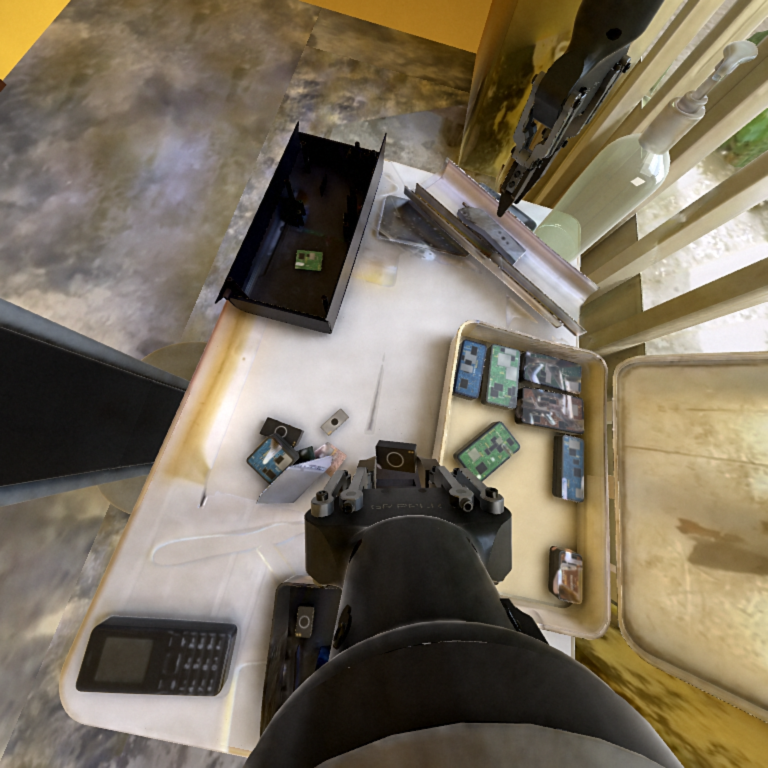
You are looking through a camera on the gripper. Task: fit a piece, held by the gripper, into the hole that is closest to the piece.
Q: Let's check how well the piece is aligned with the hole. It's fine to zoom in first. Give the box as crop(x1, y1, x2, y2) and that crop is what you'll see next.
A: crop(350, 410, 450, 510)
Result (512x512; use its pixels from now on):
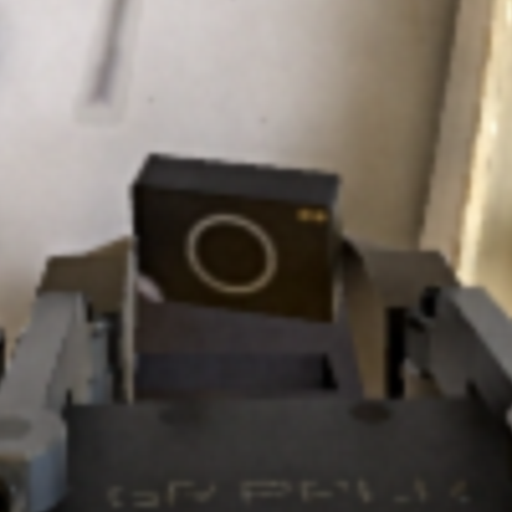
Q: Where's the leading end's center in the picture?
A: [239, 292]
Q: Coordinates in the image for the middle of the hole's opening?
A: [233, 371]
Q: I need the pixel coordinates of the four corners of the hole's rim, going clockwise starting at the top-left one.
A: [133, 353], [327, 354], [338, 391], [135, 390]
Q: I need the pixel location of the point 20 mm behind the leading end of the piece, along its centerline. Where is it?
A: [236, 197]
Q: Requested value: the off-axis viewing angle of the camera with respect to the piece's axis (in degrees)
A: 53 degrees
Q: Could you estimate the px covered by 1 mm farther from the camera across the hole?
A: 3.2
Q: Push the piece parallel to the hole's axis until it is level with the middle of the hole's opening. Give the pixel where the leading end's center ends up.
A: [234, 372]
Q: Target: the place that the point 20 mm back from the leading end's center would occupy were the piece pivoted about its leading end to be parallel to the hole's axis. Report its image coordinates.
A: [246, 190]
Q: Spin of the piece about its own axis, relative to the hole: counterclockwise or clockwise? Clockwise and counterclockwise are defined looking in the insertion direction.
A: clockwise
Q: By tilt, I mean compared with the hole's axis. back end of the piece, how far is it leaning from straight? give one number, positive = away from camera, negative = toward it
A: -8°
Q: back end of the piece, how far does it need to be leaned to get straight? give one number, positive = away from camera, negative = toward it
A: +8°
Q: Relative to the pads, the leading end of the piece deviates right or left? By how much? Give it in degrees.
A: right, 2 degrees
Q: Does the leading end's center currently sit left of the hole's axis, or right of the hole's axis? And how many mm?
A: right, 0.2 mm
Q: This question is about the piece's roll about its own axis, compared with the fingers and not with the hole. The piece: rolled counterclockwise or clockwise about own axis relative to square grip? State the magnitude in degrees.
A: clockwise, 16 degrees
